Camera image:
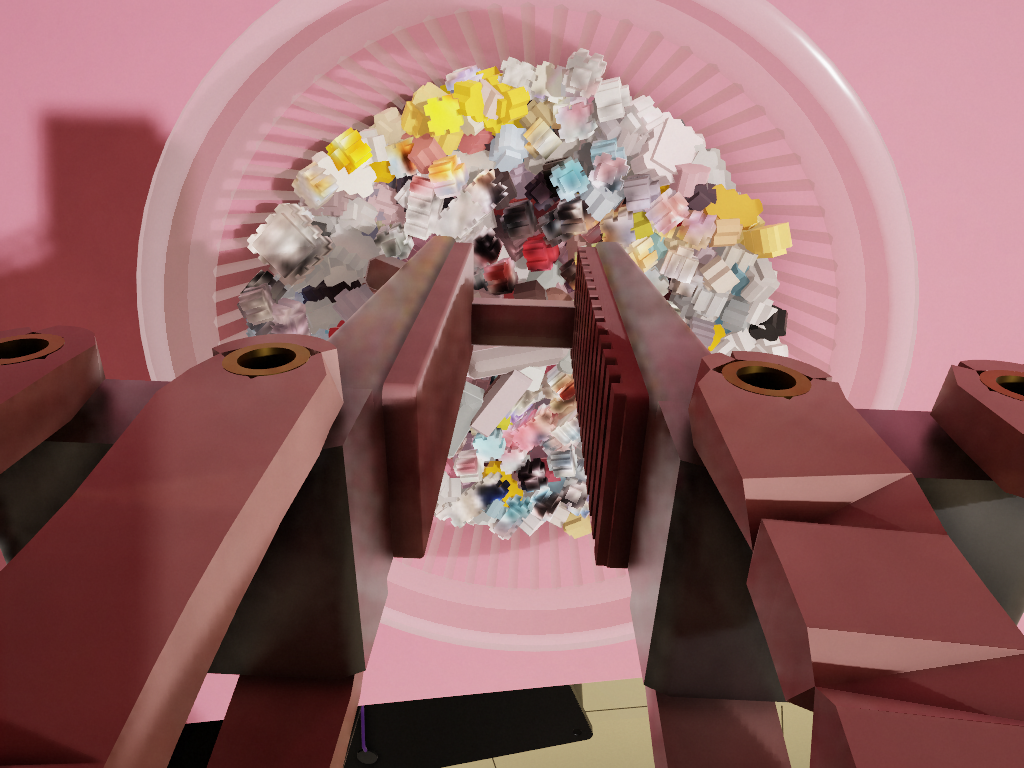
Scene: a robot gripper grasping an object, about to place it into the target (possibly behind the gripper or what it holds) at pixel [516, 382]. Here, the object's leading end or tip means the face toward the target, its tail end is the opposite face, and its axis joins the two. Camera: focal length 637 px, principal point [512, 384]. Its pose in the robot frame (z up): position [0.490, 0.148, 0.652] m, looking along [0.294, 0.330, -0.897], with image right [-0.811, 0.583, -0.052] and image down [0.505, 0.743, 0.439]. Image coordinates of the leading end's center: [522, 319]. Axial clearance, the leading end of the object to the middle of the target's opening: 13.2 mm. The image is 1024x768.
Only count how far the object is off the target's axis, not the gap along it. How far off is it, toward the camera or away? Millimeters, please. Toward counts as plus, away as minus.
+19.0 mm
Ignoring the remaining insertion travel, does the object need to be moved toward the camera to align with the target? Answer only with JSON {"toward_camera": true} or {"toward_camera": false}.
{"toward_camera": false}
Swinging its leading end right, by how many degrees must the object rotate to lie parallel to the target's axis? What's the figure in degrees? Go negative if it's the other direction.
1
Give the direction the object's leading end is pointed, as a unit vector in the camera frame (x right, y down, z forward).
[0.03, -0.31, 0.95]
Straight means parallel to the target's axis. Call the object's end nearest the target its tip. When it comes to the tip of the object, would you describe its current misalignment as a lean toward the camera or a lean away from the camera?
Away
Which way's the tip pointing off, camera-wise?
Away from the camera.
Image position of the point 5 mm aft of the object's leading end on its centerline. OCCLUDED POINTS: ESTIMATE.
[522, 325]
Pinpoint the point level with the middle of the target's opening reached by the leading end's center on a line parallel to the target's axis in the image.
[525, 296]
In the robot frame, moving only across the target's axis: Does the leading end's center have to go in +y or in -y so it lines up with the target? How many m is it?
0.0143 m +y
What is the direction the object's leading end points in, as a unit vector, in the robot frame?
[0.10, 0.10, -0.99]
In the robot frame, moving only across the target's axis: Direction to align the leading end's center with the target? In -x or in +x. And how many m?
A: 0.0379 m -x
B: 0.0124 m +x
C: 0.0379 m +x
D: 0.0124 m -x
B
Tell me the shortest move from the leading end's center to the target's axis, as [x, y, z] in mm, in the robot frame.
[12.4, 14.3, 0.0]
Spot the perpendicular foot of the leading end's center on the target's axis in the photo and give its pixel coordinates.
[512, 412]
